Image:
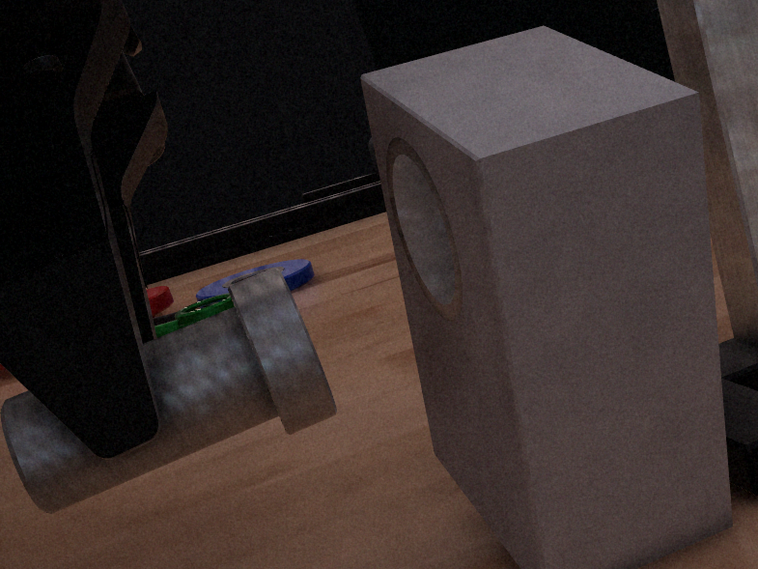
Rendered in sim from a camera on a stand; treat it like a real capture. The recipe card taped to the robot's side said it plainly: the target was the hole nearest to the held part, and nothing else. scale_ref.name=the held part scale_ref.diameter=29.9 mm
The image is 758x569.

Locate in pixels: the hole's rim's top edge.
(398,155)
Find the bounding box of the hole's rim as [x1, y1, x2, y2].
[392, 154, 454, 304]
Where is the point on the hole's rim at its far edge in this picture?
(404,238)
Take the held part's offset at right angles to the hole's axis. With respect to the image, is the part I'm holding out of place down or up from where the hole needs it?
down
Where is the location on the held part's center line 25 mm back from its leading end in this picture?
(179,393)
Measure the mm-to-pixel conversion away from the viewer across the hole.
1.3
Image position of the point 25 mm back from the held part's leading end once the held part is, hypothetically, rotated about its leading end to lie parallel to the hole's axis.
(176,384)
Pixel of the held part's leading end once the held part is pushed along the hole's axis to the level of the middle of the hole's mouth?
(454,290)
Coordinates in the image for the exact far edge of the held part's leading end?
(302,338)
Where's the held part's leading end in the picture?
(307,340)
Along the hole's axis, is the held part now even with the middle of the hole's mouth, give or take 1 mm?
No
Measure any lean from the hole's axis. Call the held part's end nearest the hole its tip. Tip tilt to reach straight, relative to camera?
6° away from the camera.
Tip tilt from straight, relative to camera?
6° toward the camera.
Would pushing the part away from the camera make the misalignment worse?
No
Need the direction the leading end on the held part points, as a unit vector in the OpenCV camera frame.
[0.90, -0.37, 0.22]
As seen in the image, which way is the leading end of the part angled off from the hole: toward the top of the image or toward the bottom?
top
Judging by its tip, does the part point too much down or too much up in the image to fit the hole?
up
